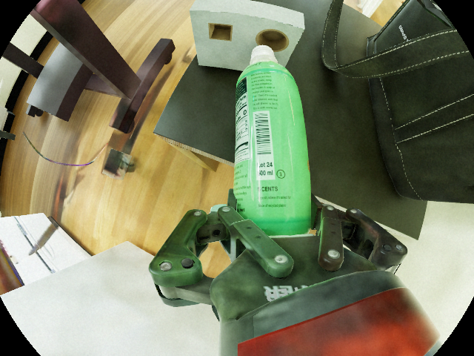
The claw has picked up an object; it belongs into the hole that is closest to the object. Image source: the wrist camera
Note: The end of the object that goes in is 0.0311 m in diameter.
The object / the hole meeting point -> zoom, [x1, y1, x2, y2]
[200, 0, 350, 150]
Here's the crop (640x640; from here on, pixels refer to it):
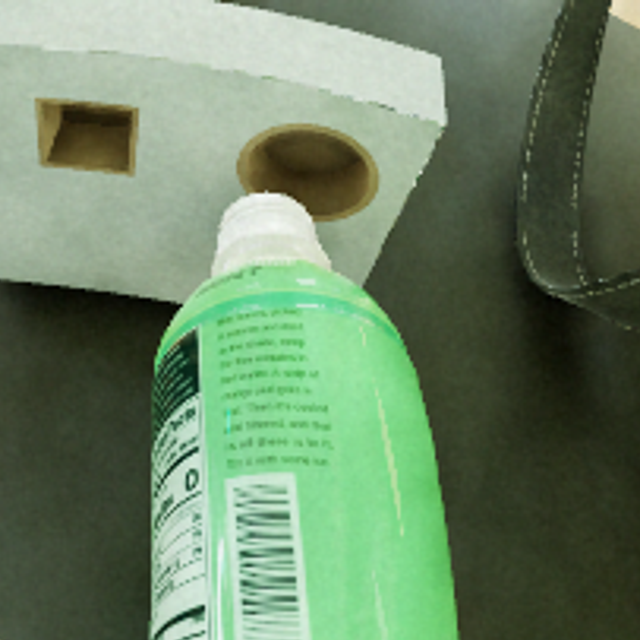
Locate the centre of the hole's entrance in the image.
[307, 175]
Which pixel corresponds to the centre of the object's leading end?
[265, 223]
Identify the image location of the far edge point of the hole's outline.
[301, 215]
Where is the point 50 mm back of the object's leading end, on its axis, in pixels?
[278, 347]
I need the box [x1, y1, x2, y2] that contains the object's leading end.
[222, 191, 309, 253]
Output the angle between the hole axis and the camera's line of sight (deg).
42 deg
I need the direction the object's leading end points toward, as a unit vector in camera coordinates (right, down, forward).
[0.01, -0.98, 0.17]
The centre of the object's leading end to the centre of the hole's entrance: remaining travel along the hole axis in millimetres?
11.6 mm
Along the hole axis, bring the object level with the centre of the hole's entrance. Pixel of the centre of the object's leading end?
[269, 197]
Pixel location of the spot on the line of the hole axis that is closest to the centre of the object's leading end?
[305, 201]
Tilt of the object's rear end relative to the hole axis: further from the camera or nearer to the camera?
Nearer
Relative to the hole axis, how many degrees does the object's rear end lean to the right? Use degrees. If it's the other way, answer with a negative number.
9
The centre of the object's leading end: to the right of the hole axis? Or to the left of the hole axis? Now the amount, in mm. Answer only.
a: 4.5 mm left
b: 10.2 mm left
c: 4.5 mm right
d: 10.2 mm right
b
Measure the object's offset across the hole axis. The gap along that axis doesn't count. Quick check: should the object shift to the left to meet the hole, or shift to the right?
It should shift to the right.
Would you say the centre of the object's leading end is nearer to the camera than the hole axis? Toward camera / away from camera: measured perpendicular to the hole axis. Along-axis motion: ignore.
No
